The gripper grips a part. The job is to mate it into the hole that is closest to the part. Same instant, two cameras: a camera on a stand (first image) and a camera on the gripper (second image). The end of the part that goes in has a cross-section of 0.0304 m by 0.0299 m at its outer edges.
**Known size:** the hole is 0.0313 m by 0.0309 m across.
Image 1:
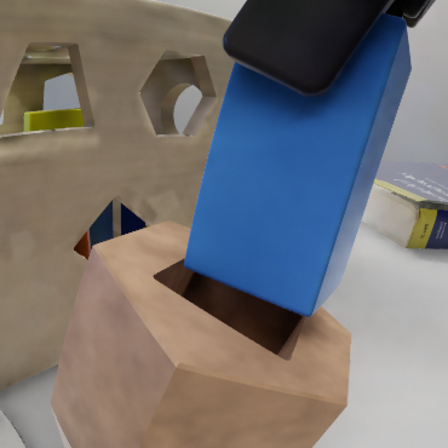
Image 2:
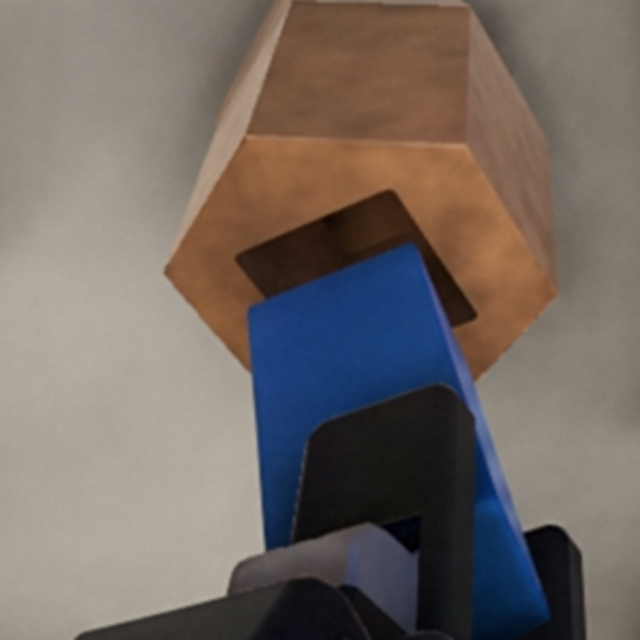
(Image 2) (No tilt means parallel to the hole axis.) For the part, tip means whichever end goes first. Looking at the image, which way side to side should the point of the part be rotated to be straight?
Right
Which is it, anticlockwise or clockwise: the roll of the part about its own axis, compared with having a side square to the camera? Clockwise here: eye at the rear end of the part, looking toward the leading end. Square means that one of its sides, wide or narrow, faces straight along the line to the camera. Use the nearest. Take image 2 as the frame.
anticlockwise
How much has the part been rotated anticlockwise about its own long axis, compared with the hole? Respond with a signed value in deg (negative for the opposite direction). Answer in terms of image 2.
-10
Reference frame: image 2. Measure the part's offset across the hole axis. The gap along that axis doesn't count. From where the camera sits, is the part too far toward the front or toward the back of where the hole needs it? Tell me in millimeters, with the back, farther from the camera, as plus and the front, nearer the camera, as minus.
+7.4 mm
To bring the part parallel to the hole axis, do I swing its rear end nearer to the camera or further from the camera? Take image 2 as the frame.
further
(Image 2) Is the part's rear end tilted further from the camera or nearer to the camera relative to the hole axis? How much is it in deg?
9 degrees nearer
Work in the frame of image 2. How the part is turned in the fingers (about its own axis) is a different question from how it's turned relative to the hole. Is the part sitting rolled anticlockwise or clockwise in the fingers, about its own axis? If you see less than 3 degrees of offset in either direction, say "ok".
clockwise
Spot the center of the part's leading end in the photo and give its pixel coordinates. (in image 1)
[268, 277]
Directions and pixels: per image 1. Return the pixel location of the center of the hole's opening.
[240, 294]
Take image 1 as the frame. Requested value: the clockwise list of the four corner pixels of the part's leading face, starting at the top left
[180, 268], [240, 248], [341, 286], [309, 320]
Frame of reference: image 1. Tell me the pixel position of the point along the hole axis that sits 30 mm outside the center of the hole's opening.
[311, 176]
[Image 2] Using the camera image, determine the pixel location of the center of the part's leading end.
[360, 338]
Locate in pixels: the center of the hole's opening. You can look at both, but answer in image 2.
[357, 287]
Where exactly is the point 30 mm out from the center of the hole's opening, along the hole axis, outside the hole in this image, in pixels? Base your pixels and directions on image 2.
[336, 419]
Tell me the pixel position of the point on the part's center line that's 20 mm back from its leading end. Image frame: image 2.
[375, 414]
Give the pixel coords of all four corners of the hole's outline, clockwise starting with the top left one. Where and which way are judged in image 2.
[230, 255], [391, 187], [481, 318], [326, 373]
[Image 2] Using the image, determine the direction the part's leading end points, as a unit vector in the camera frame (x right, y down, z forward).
[-0.14, -0.49, 0.86]
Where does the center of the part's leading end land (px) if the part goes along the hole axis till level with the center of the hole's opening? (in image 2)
[362, 320]
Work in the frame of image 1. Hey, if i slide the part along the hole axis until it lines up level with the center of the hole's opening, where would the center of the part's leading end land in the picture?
[259, 292]
